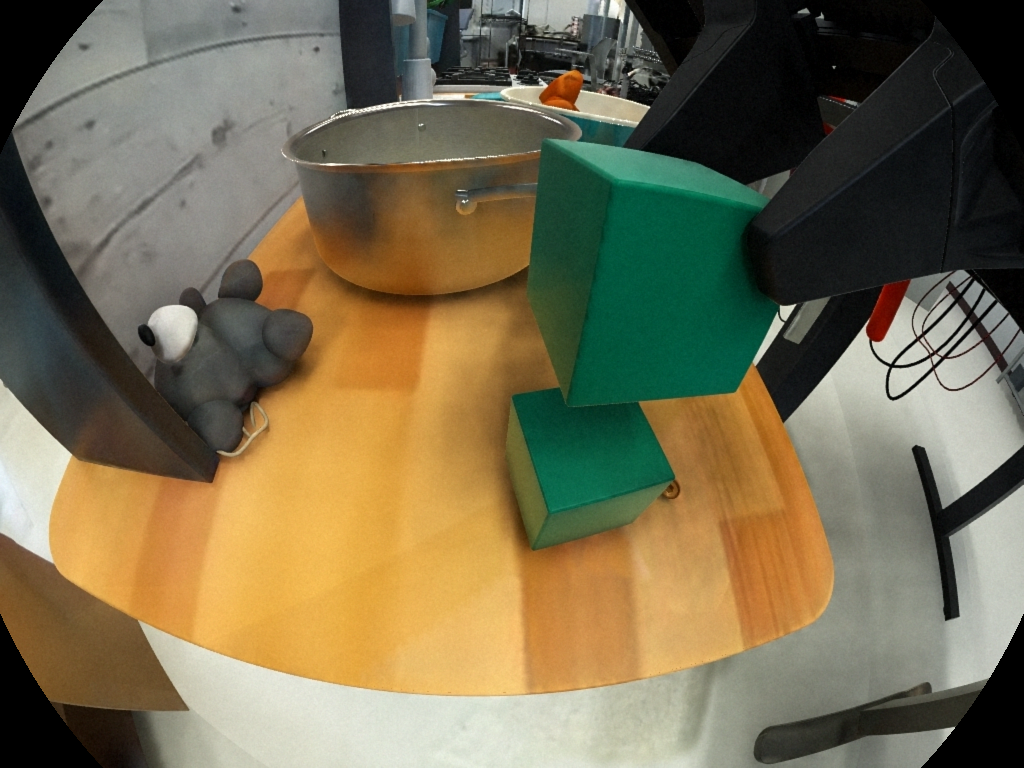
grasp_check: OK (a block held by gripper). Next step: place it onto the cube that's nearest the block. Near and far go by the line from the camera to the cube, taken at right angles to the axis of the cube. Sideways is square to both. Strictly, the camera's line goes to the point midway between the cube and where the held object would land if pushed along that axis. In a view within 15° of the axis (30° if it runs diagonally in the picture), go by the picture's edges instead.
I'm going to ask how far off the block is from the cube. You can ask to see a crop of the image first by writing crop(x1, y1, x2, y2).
crop(300, 130, 840, 670)
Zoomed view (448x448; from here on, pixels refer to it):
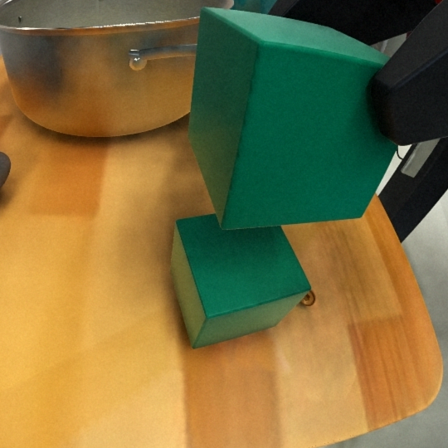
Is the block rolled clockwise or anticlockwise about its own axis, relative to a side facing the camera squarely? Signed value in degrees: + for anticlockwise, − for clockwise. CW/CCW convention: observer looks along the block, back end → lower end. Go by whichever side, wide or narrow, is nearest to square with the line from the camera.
+31.9
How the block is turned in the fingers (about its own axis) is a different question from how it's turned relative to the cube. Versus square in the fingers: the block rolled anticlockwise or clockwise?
clockwise
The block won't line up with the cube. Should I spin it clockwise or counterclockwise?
Spin it 5.6° counterclockwise.
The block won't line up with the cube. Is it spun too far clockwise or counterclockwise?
It's spun 5.6° too far clockwise.
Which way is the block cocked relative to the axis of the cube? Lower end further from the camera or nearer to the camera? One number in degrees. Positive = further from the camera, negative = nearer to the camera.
-7.0
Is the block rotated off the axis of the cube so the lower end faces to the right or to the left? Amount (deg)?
right, 3.6°
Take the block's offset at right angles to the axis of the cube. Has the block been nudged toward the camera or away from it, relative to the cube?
Away from it
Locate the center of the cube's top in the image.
(243, 253)
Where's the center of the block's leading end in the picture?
(270, 174)
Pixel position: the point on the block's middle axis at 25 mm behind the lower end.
(302, 54)
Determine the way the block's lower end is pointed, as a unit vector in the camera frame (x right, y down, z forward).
[-0.07, 0.73, 0.68]
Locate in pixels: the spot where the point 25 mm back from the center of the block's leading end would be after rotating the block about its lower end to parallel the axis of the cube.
(309, 61)
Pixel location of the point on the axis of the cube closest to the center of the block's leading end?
(274, 182)
